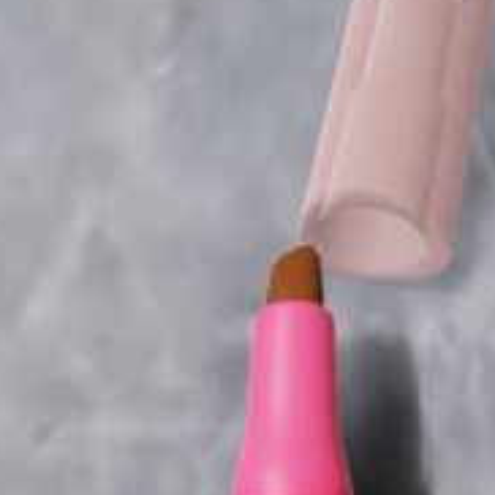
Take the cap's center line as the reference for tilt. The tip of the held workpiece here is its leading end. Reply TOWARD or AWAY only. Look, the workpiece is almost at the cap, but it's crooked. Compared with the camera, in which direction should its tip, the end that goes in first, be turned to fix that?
AWAY

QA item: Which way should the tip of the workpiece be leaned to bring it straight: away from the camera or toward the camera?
The tip should be leaned 4° away from the camera.

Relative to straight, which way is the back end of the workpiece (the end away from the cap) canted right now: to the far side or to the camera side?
Far side

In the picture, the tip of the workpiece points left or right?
left

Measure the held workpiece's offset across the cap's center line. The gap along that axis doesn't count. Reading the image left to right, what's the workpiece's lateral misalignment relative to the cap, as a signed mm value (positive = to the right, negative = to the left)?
-6.5 mm

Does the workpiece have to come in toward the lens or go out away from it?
out
